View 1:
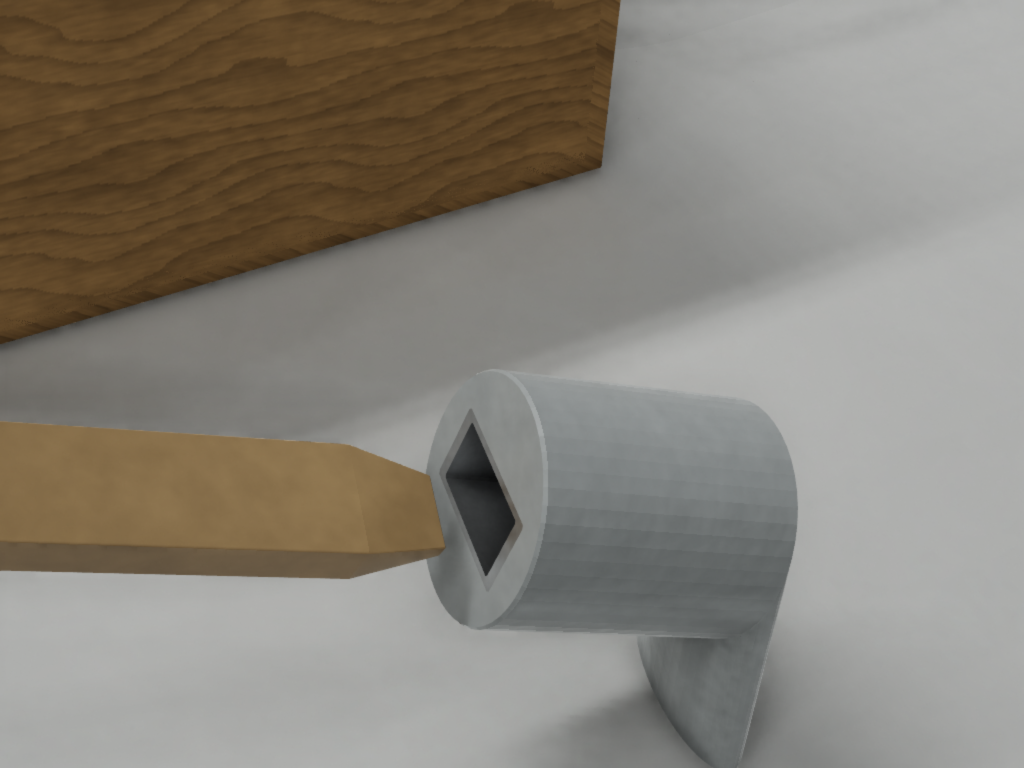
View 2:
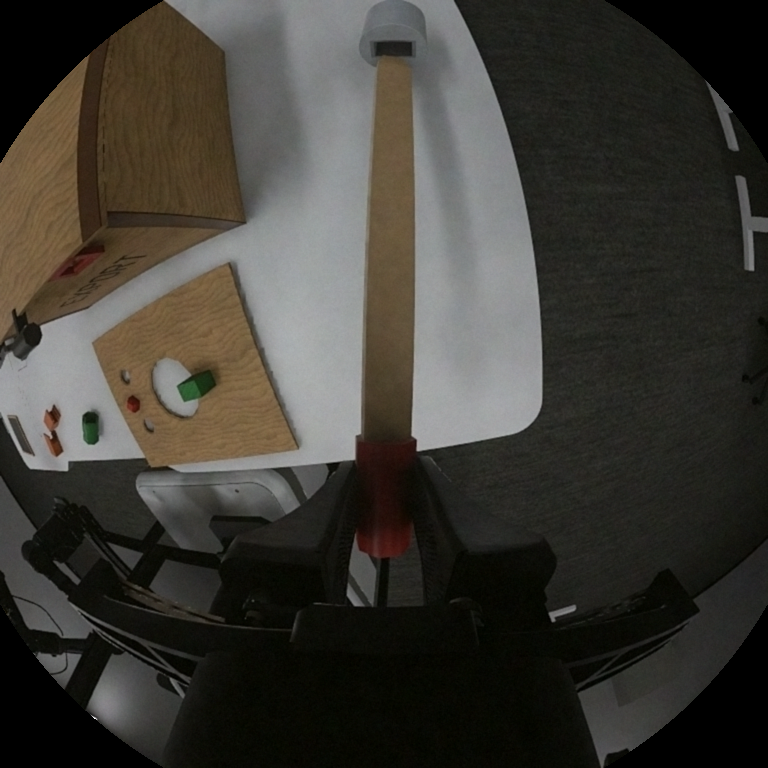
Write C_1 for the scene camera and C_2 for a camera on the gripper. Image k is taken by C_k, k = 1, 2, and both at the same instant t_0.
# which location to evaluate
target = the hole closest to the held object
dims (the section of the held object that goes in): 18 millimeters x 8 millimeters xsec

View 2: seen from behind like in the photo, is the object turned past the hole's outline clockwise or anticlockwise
clockwise
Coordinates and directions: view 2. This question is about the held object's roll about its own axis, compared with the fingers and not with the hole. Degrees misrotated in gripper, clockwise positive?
+13.3°
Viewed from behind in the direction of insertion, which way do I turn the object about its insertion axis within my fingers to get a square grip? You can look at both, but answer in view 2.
Anticlockwise
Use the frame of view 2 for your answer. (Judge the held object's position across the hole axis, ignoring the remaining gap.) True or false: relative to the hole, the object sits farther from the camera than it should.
True
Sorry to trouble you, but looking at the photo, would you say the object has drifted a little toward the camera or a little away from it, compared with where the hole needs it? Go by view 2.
away
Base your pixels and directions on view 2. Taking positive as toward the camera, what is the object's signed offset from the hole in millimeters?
-3.9 mm
